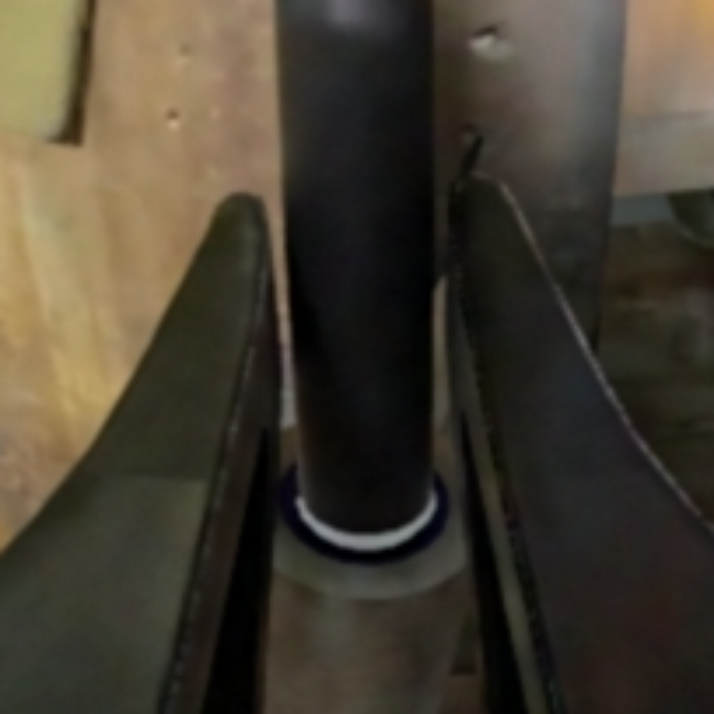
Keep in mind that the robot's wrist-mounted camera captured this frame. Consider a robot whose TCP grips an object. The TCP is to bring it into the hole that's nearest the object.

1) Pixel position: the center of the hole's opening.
(364, 499)

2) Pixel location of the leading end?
(367, 514)

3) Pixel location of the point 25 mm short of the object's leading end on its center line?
(361, 330)

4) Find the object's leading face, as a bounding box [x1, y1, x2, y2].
[305, 475, 428, 556]

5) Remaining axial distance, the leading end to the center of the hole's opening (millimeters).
1.6 mm

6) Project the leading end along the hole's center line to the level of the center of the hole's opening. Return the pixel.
(366, 522)

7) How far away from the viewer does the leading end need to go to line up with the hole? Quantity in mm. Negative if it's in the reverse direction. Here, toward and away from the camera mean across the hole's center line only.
3.0

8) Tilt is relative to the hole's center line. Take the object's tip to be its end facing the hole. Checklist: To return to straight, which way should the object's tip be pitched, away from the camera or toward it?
The tip should be pitched 7° away from the camera.

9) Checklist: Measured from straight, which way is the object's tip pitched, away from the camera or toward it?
The tip is pitched 7° toward the camera.

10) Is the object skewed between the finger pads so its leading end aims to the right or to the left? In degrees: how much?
0 deg

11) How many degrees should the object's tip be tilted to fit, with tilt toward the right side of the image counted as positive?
-6°
